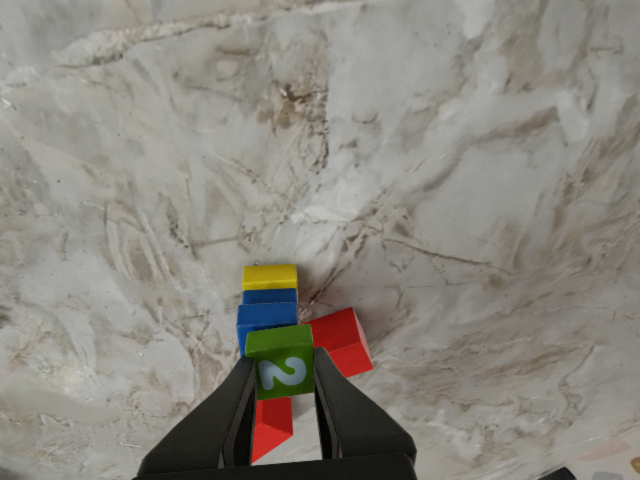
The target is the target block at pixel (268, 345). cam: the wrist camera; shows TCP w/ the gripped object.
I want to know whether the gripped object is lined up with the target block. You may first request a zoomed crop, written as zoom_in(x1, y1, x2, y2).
zoom_in(200, 250, 360, 410)
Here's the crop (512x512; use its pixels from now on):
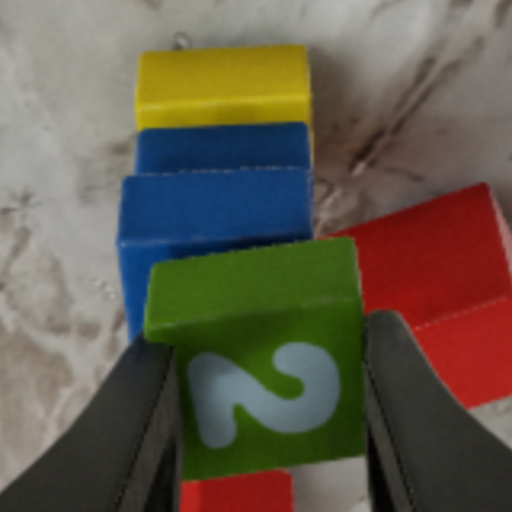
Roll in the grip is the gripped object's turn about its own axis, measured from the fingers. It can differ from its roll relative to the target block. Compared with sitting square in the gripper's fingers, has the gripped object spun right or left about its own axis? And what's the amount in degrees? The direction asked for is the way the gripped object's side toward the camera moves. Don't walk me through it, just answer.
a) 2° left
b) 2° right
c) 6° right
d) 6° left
d
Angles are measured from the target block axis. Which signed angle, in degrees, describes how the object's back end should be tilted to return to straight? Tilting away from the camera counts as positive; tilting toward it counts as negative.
+11°
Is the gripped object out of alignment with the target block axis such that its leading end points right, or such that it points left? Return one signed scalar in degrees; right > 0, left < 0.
1
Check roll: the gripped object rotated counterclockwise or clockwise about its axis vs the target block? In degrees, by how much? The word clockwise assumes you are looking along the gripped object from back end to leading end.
6° counterclockwise
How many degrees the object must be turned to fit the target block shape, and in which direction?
6° clockwise
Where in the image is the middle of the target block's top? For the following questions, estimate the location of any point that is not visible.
[218, 304]
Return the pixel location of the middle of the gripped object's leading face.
[266, 325]
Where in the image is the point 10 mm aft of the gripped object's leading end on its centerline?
[266, 373]
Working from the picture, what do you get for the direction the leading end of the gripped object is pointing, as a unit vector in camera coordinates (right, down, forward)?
[-0.09, -0.40, 0.91]
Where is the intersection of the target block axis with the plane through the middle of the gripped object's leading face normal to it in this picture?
[218, 330]
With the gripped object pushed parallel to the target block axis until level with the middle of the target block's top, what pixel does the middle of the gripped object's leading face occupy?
[265, 299]
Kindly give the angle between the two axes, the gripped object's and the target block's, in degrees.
11
